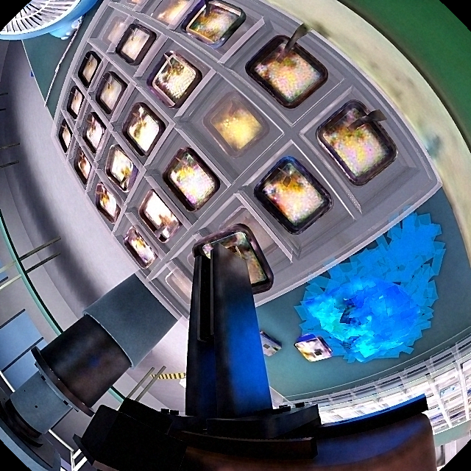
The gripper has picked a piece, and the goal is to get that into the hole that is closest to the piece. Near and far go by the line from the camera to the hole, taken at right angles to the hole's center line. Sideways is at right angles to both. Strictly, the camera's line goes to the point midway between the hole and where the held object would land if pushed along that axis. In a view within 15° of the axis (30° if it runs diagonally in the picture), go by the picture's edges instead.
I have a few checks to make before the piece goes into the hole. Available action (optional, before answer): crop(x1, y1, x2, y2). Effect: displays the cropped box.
crop(140, 140, 340, 340)
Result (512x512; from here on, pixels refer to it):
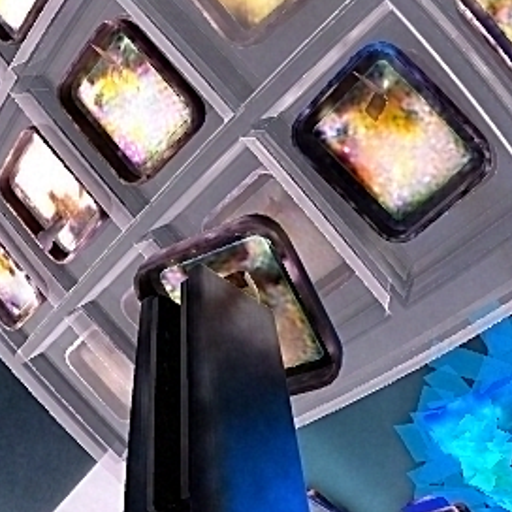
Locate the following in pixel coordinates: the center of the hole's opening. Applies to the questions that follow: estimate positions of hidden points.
(258, 273)
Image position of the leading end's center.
(244, 309)
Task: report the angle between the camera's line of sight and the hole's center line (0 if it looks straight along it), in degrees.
35.0 deg
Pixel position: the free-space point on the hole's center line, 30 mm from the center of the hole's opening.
(213, 323)
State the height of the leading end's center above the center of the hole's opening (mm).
27.4 mm
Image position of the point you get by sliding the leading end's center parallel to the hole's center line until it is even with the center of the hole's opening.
(282, 263)
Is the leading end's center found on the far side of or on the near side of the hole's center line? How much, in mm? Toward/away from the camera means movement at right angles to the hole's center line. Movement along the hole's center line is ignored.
near side, 8.1 mm
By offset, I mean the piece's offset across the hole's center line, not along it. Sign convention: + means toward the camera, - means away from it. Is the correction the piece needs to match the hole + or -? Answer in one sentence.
The correction is -.
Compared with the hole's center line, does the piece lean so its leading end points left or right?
left
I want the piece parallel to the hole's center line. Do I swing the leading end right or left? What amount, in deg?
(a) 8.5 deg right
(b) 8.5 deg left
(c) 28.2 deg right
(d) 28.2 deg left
a
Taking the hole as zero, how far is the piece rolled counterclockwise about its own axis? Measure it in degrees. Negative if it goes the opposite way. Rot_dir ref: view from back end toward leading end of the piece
-17.9
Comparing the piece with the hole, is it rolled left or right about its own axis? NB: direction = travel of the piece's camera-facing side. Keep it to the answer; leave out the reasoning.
right
